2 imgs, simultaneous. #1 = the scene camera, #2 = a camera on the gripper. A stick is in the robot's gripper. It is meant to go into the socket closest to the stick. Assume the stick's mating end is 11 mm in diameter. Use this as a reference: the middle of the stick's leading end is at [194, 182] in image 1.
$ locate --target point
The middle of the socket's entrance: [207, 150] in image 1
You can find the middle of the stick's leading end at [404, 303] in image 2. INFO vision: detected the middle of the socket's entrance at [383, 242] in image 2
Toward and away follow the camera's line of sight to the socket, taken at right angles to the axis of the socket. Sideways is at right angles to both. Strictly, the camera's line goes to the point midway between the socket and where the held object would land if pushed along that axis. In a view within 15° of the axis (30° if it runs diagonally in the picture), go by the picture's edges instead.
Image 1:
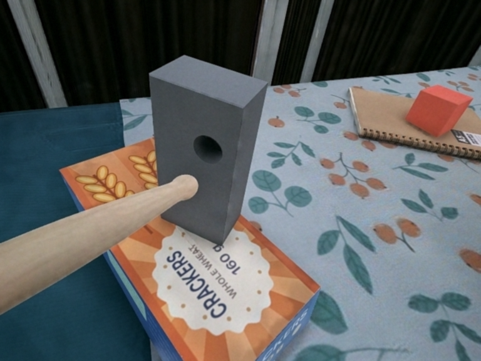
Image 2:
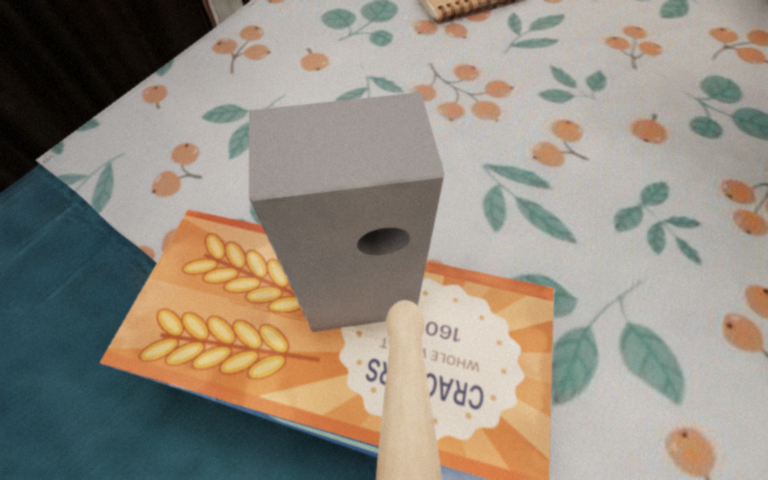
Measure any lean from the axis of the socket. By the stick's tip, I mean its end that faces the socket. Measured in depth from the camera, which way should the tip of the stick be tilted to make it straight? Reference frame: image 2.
Toward the camera

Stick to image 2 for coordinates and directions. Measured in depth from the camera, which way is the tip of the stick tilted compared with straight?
Away from the camera

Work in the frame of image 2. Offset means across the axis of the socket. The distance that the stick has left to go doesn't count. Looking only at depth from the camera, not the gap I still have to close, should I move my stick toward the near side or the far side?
Toward the near side.

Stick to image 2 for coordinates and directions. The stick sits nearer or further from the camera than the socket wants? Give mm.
Further, 6 mm.

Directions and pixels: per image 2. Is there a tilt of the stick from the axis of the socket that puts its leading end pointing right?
yes

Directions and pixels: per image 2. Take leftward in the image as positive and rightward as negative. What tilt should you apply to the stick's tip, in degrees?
8°
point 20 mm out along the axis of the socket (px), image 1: [186, 172]
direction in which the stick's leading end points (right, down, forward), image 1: [0.50, -0.30, 0.81]
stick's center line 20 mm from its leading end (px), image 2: [406, 364]
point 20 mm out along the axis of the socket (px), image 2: [394, 302]
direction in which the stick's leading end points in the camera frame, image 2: [0.02, -0.70, 0.71]
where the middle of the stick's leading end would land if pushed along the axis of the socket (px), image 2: [394, 249]
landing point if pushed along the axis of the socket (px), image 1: [213, 160]

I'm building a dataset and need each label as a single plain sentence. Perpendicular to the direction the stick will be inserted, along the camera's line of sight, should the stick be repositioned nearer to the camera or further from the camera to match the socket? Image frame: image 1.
It should be repositioned nearer to the camera.

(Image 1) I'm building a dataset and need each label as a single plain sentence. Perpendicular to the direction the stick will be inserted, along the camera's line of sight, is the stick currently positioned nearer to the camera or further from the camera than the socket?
It is positioned further from the camera.
